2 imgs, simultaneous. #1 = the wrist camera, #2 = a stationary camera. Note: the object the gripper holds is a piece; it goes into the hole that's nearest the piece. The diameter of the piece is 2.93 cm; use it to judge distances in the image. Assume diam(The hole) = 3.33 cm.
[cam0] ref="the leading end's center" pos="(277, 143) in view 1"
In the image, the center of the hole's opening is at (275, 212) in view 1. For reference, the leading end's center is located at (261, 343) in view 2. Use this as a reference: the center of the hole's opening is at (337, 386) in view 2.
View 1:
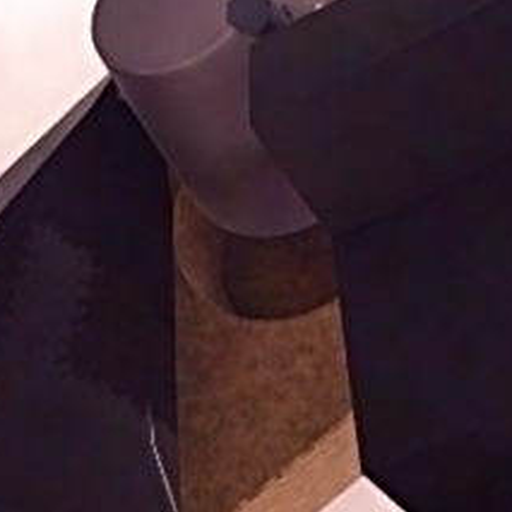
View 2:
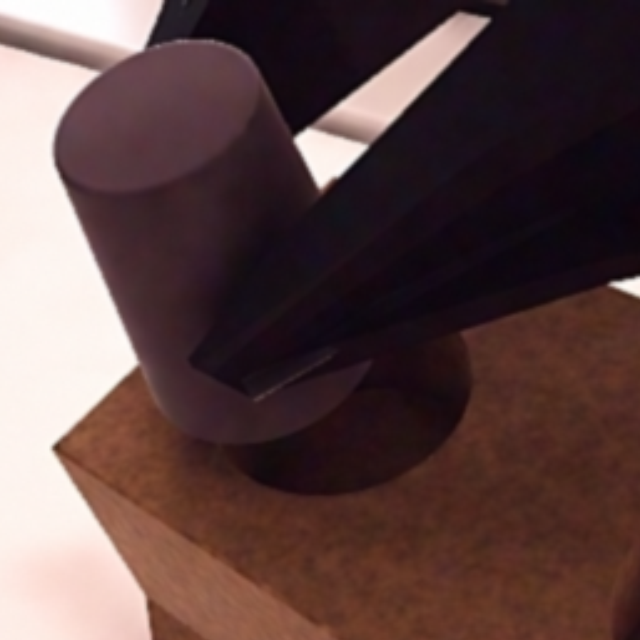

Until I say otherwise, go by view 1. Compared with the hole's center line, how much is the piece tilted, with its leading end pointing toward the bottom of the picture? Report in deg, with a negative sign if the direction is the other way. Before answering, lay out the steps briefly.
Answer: Leading end at (277, 143)
30 mm back along its center line: (188, 20)
If it were straight, that would be at (195, 32)
The difference has a component of 14.5 px toward the top of the picture
At about 7.15 px/mm, that's 14.5 / 7.15 = 2.0 mm
Its tail end leans asin(2.0 / 30) = 4° that way, so its leading end points toward the bottom of the picture
Answer: 4

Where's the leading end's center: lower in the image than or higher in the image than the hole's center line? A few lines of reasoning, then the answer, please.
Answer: Leading end at (277, 143), hole at (275, 212)
Gap along the axis ≈ 7.7 mm
Pushed straight in, it lands at (293, 164)
Its miss has a component of 46.1 px toward the top of the picture
Scale that way ≈ 6.08 px/mm
Offset = 46.1 / 6.08 = 7.6 mm
Answer: higher

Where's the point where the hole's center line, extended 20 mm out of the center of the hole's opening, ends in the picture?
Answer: (225, 158)

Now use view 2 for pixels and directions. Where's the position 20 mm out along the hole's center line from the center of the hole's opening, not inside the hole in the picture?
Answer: (304, 267)

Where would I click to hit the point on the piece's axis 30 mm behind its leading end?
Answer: (171, 151)

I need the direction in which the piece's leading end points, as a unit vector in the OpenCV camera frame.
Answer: [0.28, 0.49, 0.82]

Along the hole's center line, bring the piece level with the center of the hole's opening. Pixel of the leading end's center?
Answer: (275, 385)
